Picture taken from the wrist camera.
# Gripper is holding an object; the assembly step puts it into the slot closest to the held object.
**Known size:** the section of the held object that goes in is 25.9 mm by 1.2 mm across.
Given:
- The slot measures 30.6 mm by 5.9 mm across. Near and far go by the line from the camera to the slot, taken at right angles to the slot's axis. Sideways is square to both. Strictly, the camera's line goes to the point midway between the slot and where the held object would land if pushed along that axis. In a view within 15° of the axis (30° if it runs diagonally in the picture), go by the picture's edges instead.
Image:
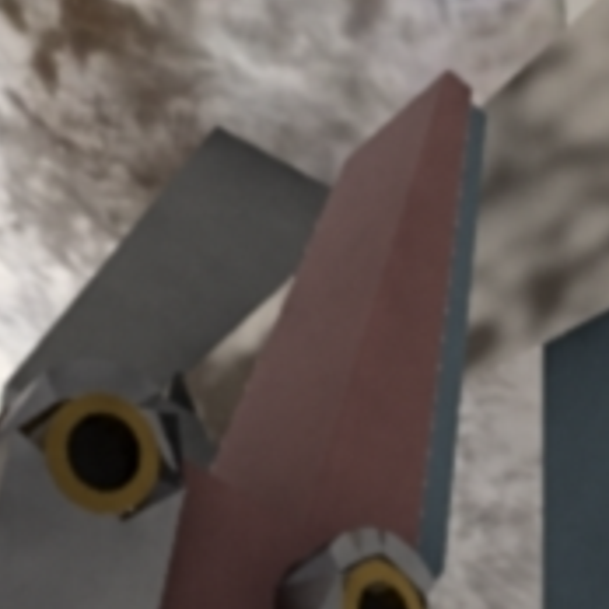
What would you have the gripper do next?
Swing the object's back end 18° to the left and 10° toward the viewer, pivoting on its leading end. Roll it 14° anticlockwise, as seen from its back end. Move the object 3.1 mm to the right and 6.8 mm away from the viewer. Then guide it straight in.

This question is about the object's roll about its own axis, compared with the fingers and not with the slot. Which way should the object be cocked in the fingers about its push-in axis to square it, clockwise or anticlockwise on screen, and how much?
anticlockwise, 22°
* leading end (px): (212, 441)
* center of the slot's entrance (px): (241, 423)
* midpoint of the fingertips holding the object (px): (516, 227)
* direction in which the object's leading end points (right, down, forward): [-0.63, 0.56, 0.53]
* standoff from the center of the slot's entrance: 2.4 mm
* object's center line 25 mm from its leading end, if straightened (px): (246, 375)
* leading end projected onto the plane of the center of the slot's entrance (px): (209, 446)
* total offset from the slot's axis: 7.4 mm
